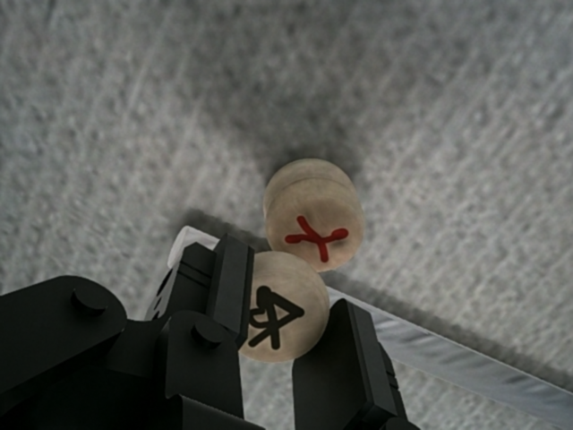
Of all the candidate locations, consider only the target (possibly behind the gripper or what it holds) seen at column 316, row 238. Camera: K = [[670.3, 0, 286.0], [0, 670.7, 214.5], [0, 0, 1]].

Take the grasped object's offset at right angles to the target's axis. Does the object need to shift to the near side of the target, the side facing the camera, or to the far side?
near

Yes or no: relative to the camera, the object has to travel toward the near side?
Yes

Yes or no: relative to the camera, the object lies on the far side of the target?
Yes

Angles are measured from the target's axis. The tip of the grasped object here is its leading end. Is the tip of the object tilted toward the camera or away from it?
away

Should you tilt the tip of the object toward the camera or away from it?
toward

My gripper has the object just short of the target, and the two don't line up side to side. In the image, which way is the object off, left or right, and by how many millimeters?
Left, 11.3 mm
